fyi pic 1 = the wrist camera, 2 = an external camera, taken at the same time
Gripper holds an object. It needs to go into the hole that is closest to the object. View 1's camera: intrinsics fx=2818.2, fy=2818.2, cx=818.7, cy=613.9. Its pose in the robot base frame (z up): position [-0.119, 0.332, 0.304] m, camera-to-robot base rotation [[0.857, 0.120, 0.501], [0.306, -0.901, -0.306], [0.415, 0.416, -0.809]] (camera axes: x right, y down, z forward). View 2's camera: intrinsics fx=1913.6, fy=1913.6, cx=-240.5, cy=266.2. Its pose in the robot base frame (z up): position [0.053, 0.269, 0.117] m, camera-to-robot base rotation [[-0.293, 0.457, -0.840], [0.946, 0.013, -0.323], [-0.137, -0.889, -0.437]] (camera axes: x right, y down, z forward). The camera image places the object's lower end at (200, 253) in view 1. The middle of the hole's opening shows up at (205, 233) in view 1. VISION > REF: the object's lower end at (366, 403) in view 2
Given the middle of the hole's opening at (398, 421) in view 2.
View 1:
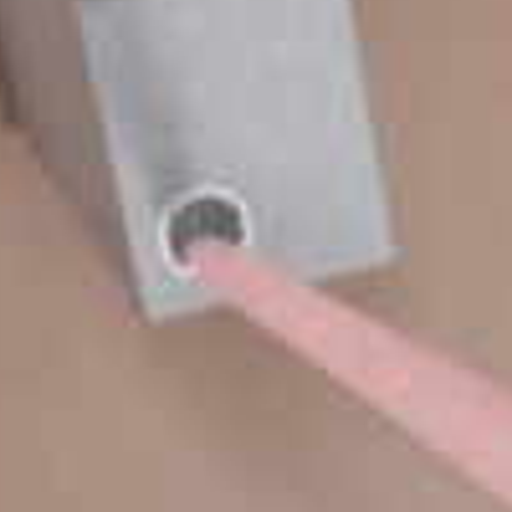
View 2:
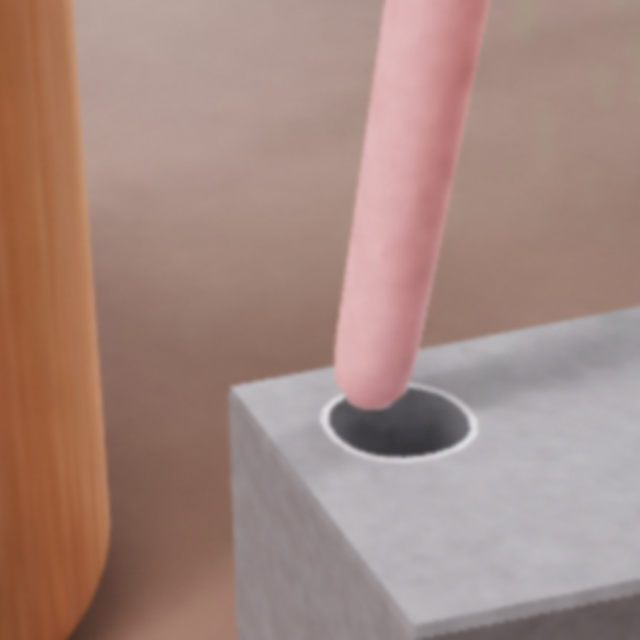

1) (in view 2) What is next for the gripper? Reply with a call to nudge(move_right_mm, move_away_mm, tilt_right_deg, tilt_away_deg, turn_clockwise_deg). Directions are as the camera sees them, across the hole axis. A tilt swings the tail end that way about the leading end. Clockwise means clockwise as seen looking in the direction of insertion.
nudge(1.7, -0.3, -8, 2, 0)
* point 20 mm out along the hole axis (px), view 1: (261, 305)
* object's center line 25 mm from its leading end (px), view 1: (290, 309)
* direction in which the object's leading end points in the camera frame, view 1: [-0.48, -0.29, 0.83]
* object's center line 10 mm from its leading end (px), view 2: (393, 247)
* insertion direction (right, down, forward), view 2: [0.14, 0.89, 0.44]
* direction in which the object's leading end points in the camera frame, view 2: [0.02, 0.86, 0.51]
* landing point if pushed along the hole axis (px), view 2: (366, 417)
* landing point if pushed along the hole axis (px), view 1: (198, 250)
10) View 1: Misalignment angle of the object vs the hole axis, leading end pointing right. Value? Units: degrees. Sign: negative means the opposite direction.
-5
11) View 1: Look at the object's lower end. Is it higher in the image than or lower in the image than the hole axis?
lower
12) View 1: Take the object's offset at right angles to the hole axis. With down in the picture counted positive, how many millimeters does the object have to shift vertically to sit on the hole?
-1.5 mm
